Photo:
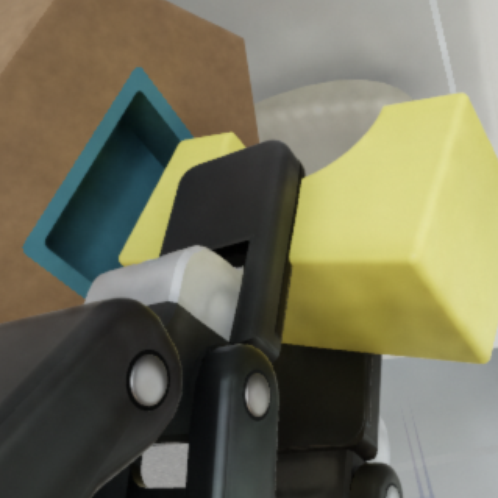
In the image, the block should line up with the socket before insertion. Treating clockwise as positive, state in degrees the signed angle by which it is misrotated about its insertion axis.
+3°
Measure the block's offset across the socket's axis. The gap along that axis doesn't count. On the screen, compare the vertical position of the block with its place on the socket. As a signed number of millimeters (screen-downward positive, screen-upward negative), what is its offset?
+2.9 mm
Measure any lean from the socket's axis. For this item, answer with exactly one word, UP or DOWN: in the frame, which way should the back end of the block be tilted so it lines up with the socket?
DOWN
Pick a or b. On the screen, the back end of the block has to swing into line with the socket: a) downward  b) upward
a
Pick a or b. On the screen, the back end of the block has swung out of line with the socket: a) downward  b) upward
b
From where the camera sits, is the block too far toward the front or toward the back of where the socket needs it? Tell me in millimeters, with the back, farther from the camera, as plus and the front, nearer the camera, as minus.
+8.8 mm
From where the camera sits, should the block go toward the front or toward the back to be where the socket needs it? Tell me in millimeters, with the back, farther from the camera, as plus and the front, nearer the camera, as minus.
-8.8 mm
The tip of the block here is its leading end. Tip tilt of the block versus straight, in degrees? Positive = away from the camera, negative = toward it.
+7°
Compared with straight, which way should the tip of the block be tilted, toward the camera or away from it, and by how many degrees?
Toward the camera, 7°
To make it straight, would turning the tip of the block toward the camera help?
Yes
